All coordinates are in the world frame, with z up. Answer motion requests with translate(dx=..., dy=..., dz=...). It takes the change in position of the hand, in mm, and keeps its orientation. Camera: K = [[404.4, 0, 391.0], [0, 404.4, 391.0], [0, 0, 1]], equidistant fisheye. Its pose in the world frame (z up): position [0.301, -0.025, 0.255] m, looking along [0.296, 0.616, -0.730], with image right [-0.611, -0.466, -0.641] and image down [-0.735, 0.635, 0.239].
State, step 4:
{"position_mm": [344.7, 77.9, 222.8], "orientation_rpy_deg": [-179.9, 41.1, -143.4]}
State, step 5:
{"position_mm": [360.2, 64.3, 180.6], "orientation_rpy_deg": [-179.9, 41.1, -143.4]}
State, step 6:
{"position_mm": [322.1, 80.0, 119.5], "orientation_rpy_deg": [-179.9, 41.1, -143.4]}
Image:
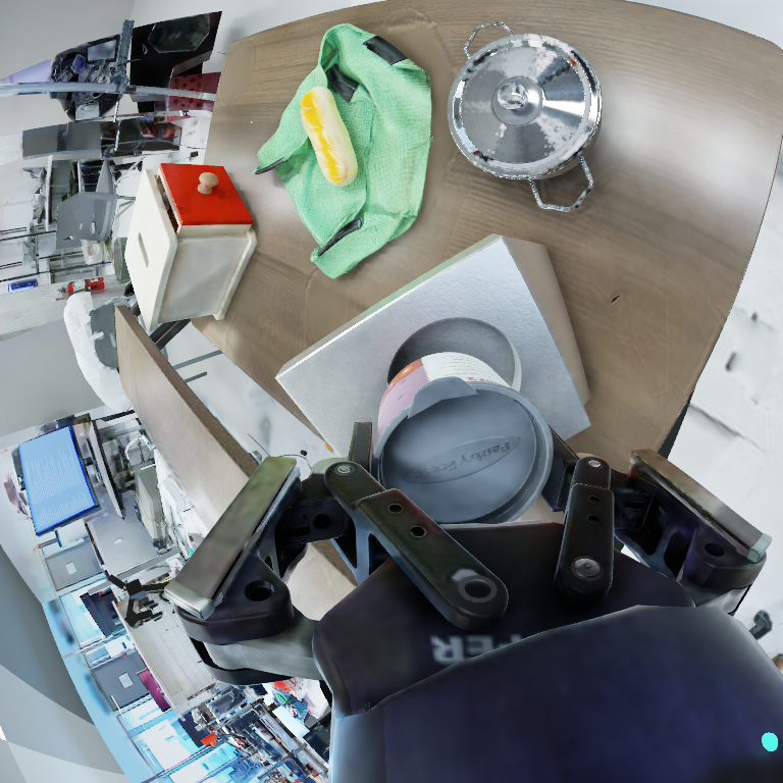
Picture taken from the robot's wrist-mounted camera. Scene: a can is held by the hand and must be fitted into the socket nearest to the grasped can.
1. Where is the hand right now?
[322.1, 80.0, 119.5]
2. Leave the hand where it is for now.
translate(dx=0.0, dy=0.0, dz=0.0)
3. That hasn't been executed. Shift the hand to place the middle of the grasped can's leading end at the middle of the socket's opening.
translate(dx=7.6, dy=-10.7, dz=-8.3)
